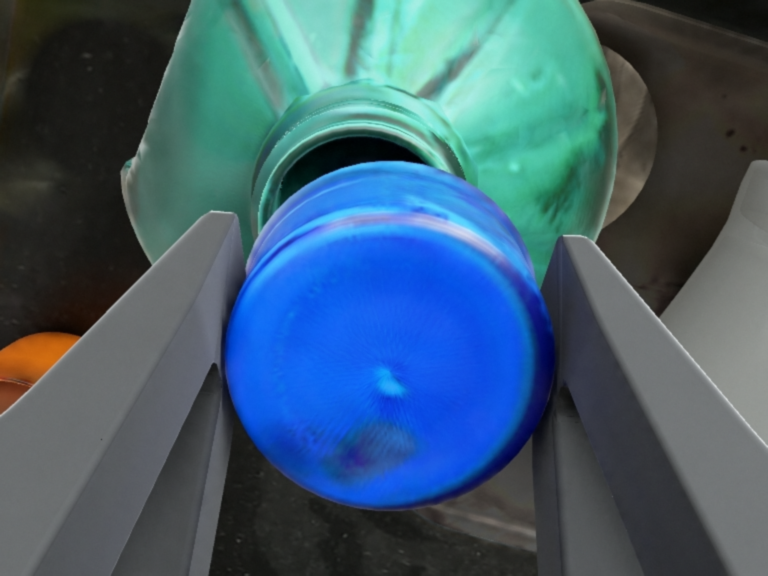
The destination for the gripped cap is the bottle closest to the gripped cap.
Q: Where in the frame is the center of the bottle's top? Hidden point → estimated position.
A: [360, 229]

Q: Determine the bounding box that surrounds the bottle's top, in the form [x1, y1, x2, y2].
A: [257, 125, 463, 326]

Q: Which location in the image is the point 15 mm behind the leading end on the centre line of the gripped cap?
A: [389, 352]

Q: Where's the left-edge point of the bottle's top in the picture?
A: [255, 225]

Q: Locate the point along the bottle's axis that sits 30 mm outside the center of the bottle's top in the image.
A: [351, 307]

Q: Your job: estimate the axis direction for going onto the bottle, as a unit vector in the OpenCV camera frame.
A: [0.00, -0.32, 0.95]

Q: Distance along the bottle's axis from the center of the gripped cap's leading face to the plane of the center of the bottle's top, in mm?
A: Unclear from nearly end-on: roughly 4 to 15 mm. A side view would settle it.

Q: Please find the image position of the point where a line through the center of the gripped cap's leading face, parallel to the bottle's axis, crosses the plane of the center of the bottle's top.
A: [388, 277]

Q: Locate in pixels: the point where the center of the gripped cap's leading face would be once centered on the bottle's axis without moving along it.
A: [358, 251]

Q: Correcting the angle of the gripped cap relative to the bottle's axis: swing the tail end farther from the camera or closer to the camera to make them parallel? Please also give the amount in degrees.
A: 0°

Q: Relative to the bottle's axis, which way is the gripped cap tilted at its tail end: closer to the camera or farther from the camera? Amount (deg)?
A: 0°

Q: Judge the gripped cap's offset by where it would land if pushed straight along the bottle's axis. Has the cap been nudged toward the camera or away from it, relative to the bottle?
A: Away from it

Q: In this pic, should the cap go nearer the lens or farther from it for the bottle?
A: Nearer
